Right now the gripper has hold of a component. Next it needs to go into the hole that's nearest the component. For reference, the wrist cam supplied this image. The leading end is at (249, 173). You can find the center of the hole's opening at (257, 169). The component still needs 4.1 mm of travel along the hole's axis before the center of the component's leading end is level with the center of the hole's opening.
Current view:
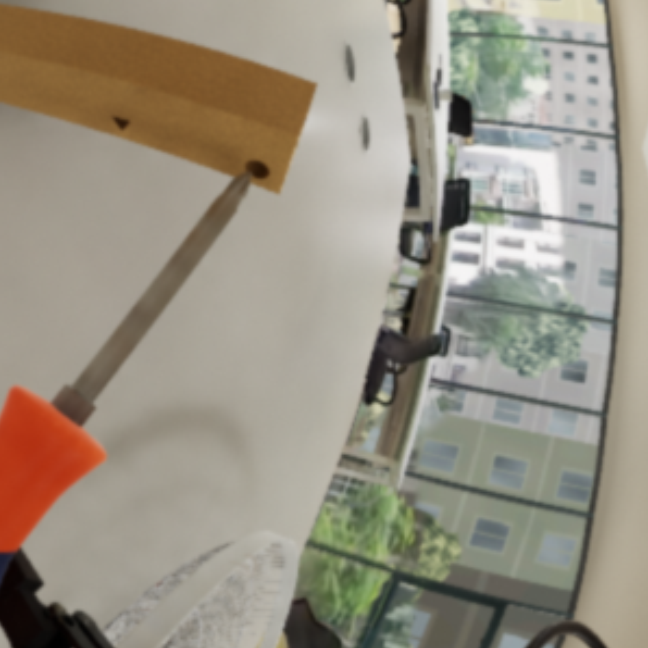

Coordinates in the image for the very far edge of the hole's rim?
(253, 177)
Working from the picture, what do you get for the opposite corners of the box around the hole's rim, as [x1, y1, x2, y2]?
[244, 160, 269, 178]
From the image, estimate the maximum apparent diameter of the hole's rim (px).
26 px
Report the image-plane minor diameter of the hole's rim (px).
17 px
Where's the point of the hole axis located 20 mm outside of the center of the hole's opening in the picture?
(234, 221)
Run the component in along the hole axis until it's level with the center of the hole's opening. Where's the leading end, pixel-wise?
(254, 163)
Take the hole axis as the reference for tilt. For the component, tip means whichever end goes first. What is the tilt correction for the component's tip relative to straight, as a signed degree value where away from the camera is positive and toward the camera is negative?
+8°
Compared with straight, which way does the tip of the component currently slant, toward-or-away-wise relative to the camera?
Toward the camera
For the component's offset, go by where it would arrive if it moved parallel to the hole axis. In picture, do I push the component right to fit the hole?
Yes
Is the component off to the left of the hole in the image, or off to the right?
It's off to the left.
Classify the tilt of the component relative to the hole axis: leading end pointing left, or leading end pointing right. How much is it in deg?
right, 11°
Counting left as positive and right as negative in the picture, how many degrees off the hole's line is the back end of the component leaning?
11°
